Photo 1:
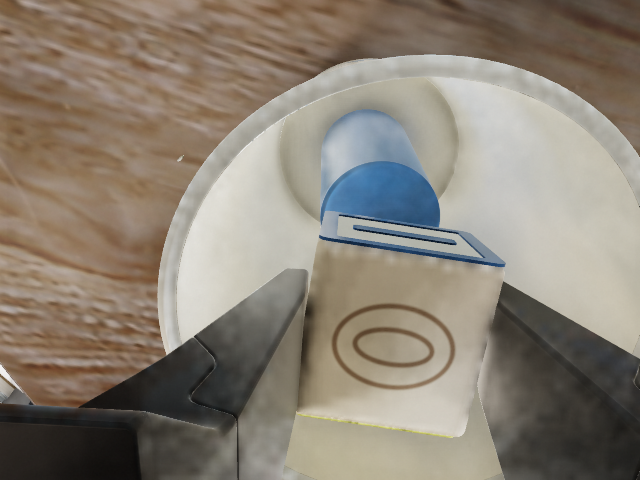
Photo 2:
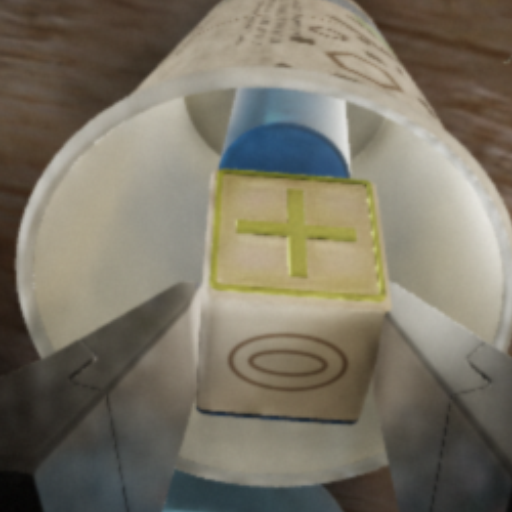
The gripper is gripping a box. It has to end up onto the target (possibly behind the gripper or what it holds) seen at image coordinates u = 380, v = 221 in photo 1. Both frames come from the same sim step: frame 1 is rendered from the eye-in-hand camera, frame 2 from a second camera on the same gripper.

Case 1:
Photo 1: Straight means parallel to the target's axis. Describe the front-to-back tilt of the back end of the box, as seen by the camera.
Leaning toward the camera
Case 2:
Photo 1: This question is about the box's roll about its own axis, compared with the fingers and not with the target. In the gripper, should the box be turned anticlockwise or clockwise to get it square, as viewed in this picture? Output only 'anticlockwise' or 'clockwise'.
anticlockwise
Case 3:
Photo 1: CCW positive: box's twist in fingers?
-6.7°
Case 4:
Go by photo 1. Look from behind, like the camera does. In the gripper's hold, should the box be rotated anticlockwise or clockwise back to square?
It should be rotated anticlockwise by 6.7 degrees.
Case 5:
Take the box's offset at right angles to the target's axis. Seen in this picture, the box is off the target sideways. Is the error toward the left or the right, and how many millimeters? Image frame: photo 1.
Toward the left, 3 mm
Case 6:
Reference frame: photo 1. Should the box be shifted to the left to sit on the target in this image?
No
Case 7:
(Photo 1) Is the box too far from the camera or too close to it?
Too far from the camera, by 4 mm.
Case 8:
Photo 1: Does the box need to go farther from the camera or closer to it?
Closer to the camera, by 4 mm.
